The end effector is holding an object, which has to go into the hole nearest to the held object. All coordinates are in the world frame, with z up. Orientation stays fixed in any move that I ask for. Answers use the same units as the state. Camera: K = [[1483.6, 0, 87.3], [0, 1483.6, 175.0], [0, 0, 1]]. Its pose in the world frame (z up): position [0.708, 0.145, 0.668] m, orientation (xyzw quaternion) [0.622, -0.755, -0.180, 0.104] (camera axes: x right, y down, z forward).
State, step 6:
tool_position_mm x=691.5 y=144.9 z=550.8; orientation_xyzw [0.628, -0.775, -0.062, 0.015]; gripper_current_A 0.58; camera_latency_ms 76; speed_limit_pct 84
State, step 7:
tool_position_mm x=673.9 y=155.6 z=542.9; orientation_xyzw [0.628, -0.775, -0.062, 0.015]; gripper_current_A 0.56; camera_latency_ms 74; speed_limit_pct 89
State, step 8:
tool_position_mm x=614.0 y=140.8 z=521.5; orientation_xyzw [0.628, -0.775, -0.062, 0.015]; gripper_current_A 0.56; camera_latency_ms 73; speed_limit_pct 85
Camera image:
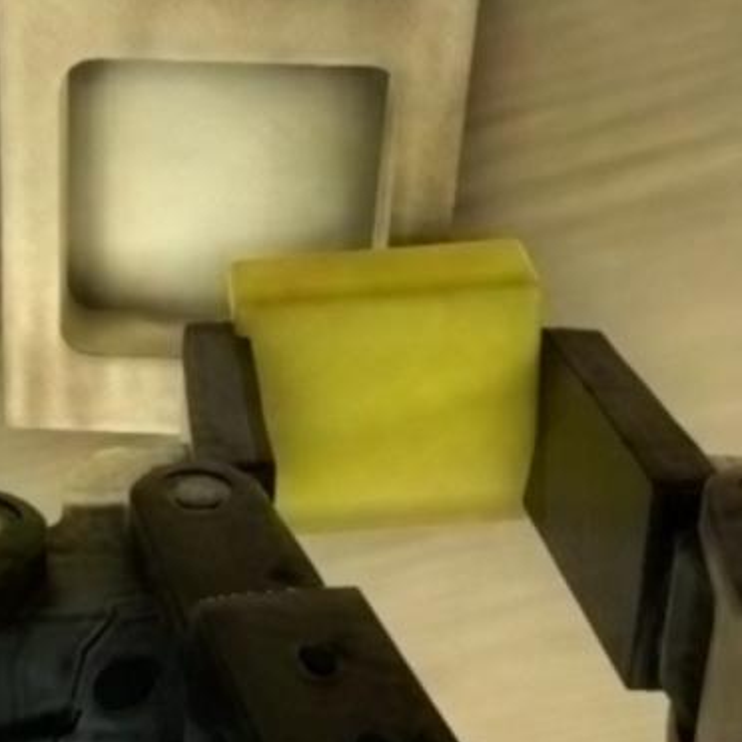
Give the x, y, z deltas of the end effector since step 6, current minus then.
x=-77.5 y=-4.1 z=-29.3
